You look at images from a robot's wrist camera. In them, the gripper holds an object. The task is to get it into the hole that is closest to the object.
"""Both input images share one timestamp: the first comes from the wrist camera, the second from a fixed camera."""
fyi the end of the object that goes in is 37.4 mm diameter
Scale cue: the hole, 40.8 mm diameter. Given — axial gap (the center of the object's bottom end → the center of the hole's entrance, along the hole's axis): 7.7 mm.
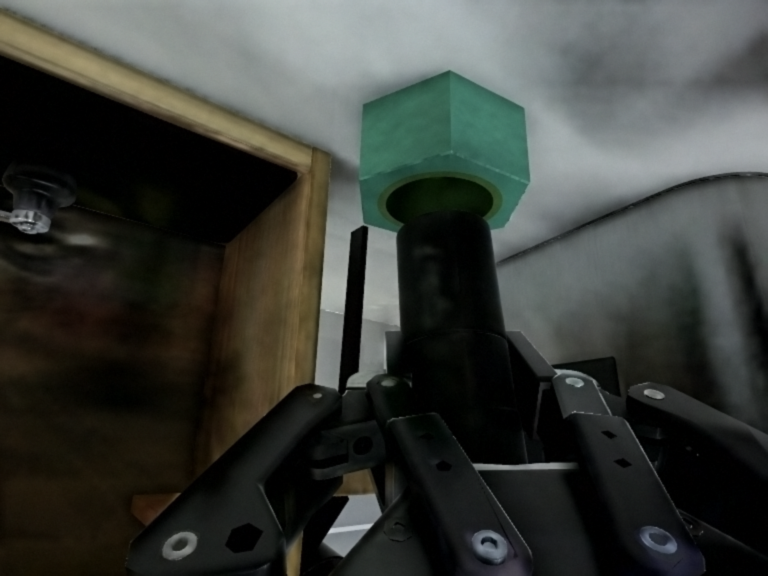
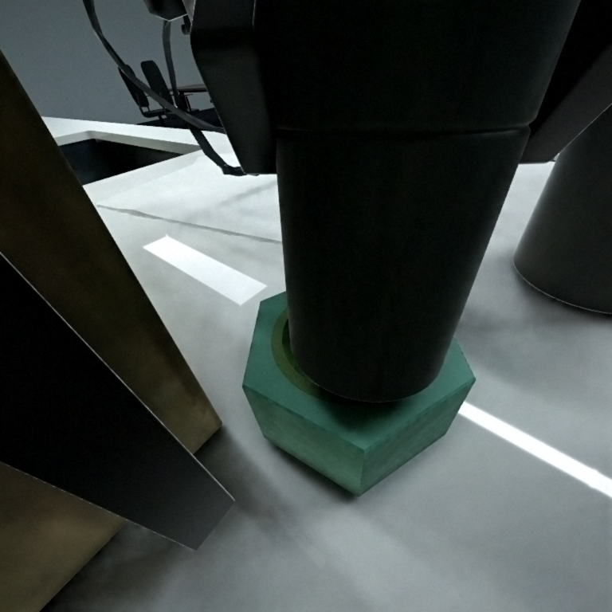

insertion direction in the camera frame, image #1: [0.03, -0.95, 0.31]
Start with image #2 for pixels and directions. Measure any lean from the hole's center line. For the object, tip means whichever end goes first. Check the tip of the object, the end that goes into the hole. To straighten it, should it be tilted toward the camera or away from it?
Away from it
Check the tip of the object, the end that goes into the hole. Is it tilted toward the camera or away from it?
Toward the camera
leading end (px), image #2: [363, 340]
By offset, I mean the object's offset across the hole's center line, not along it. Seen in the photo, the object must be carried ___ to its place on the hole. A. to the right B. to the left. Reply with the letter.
B
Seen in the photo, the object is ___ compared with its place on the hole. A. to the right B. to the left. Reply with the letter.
A
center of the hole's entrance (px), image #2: [349, 332]
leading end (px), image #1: [442, 235]
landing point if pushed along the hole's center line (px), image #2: [362, 358]
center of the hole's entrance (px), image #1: [438, 206]
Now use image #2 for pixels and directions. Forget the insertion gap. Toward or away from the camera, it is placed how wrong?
Too much toward the camera
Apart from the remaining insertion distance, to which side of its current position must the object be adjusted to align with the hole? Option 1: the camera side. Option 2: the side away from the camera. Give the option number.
2
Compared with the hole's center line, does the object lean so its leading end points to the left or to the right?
left
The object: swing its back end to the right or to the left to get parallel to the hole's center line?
left
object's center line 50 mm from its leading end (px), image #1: [454, 357]
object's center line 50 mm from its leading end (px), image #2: [394, 96]
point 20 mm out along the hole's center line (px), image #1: [439, 254]
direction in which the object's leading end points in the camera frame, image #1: [-0.03, -0.91, 0.41]
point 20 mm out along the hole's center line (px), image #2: [350, 278]
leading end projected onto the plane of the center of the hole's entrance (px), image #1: [442, 218]
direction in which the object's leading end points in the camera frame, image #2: [0.03, 0.81, 0.58]
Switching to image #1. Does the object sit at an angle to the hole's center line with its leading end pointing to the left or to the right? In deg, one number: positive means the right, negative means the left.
-4
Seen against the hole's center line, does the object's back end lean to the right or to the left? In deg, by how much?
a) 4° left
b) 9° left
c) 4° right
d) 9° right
c
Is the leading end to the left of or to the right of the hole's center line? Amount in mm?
right, 1.4 mm
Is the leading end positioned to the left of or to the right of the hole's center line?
right
